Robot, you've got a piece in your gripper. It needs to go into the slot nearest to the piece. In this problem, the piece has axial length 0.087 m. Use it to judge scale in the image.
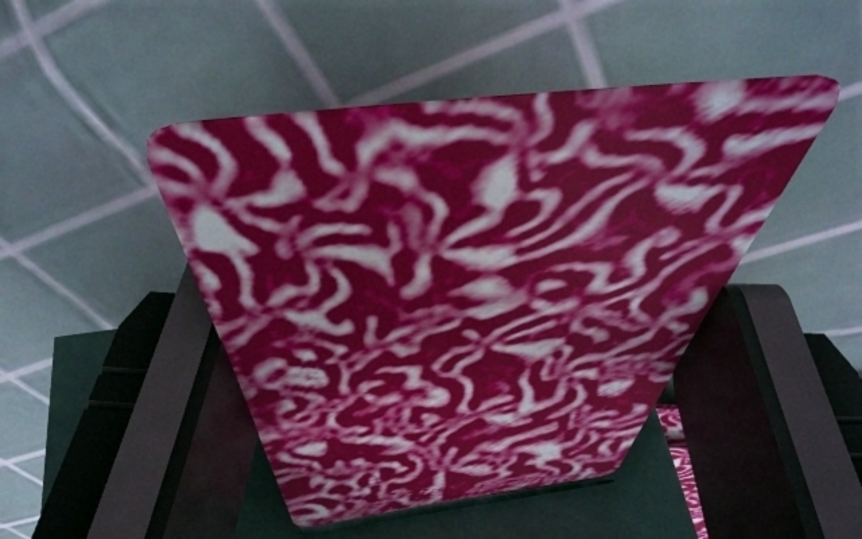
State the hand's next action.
Swing the piece's tail end 2 degrees to the right and 10 degrees toward the bottom of the picture, pivoting on its leading end. Then slide it straight in.

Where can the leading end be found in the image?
(459, 499)

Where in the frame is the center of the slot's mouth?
(460, 502)

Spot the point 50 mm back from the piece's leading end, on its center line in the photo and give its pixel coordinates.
(479, 347)

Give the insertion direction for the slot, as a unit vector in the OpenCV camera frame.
[-0.05, 0.47, 0.88]

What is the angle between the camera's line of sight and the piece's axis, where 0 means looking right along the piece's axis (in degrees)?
20 degrees

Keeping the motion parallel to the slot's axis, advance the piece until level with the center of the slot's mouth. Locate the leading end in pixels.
(457, 503)
